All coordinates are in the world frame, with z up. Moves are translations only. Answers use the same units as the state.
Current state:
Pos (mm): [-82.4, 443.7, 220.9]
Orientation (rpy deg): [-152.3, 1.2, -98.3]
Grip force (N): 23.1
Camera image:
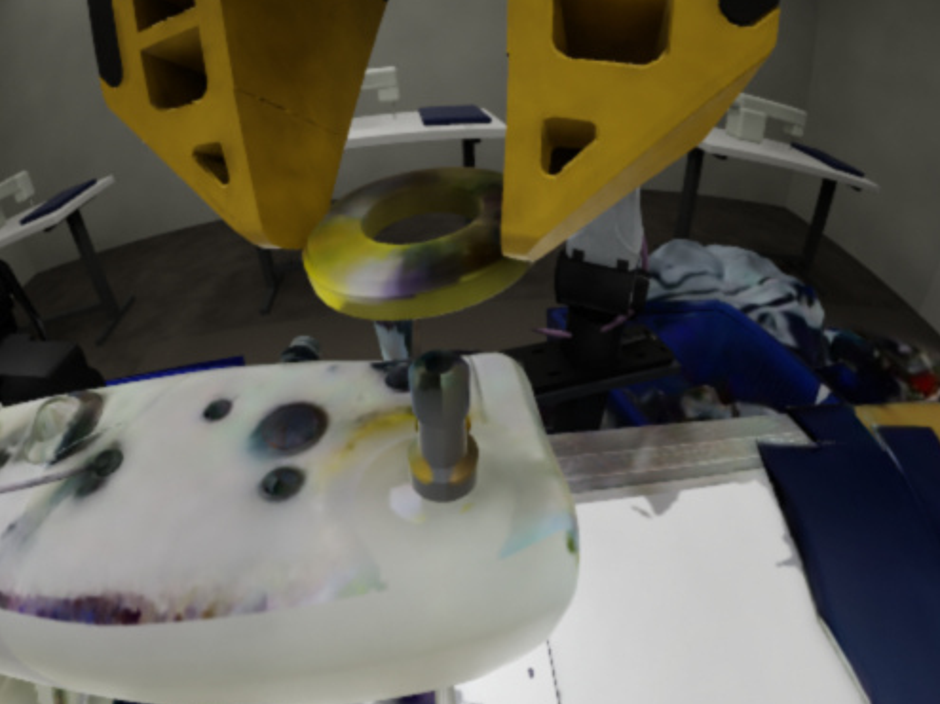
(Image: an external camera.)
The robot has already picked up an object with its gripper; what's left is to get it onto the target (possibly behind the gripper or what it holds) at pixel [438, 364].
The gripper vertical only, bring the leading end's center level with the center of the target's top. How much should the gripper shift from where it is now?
[0.0, 0.0, -23.5]
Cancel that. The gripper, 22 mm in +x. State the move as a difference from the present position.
[22.0, 0.0, 0.0]
